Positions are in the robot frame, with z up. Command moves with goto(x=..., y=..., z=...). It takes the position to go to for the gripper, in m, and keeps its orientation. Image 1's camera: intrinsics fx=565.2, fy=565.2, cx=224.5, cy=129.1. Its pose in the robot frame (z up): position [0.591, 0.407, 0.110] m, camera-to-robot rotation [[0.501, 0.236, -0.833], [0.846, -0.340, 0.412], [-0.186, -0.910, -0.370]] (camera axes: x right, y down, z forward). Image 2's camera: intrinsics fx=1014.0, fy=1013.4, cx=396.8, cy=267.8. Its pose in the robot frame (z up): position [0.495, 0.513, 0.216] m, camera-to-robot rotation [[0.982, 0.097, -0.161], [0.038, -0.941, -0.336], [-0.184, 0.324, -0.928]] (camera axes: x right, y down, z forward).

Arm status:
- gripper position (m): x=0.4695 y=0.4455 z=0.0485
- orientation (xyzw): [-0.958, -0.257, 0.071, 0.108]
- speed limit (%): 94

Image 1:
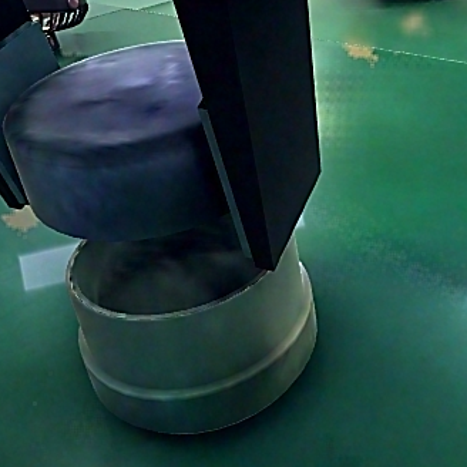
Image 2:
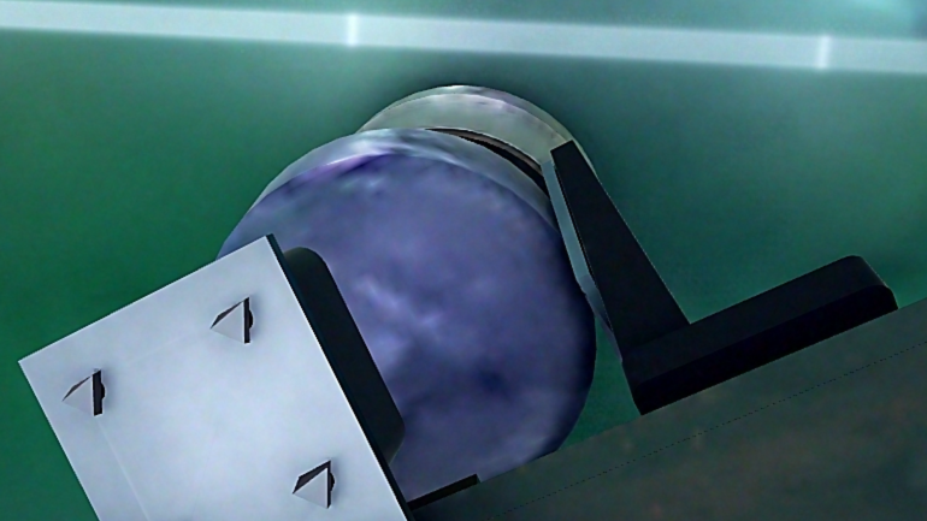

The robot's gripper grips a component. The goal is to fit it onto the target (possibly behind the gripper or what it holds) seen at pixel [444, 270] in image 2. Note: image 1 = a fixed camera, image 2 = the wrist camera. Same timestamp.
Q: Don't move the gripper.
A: goto(x=0.4695, y=0.4455, z=0.0485)
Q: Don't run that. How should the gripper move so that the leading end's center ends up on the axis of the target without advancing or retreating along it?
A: goto(x=0.4734, y=0.4446, z=0.0485)
